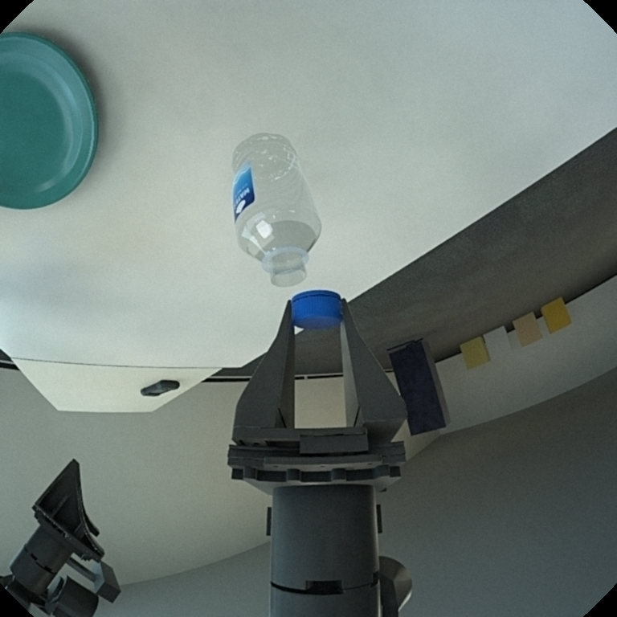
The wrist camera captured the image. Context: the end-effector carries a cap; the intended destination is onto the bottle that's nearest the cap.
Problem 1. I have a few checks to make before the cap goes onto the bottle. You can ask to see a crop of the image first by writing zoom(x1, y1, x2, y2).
zoom(260, 190, 410, 340)
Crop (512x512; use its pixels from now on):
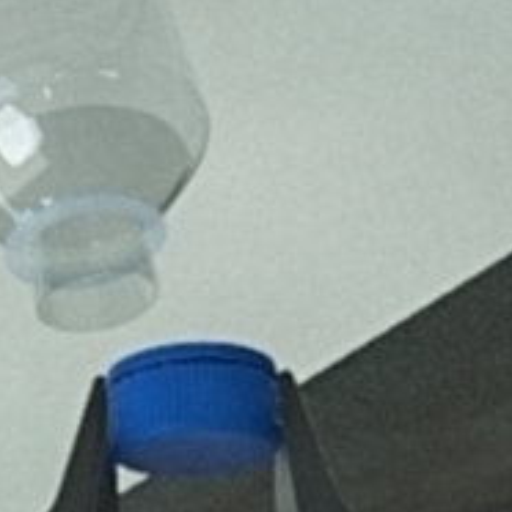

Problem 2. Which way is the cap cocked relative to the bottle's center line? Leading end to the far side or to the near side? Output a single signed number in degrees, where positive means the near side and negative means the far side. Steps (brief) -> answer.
Leading end at (191, 373)
10 mm back along its center line: (194, 427)
If it were straight, that would be at (204, 425)
The difference has a component of 1.0 px to the far side
At about 2.04 px/mm, that's 1.0 / 2.04 = 0.5 mm
Its back end leans asin(0.5 / 10) = 3° that way, so its leading end points to the near side
Answer: +3

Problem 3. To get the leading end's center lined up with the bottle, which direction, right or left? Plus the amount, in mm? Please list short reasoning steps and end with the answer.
Leading end at (191, 373), bottle at (98, 301)
Gap along the axis ≈ 19.9 mm
Pushed straight on, it lands at (167, 278)
Its miss has a component of 72.1 px right
Scale that way ≈ 5.39 px/mm
Offset = 72.1 / 5.39 = 13.4 mm
Answer: 13.4 mm left

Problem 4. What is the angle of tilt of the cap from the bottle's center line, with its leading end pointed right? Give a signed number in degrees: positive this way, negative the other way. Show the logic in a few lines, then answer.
Leading end at (191, 373)
10 mm back along its center line: (194, 427)
If it were straight, that would be at (204, 425)
The difference has a component of 9.6 px left
At about 5.81 px/mm, that's 9.6 / 5.81 = 1.7 mm
Its back end leans asin(1.7 / 10) = 10° that way, so its leading end points right
Answer: +10

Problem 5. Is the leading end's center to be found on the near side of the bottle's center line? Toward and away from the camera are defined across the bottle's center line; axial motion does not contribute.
Yes

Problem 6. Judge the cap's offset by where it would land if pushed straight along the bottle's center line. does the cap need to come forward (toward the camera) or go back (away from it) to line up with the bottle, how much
back, 2.7 mm
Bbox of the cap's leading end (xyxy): [105, 340, 276, 402]
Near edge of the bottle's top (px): (88, 270)
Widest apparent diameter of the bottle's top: 127 px
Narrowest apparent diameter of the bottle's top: 61 px
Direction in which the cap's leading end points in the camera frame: [-0.05, -0.94, 0.33]
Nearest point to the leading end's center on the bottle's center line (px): (118, 396)
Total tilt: 10°
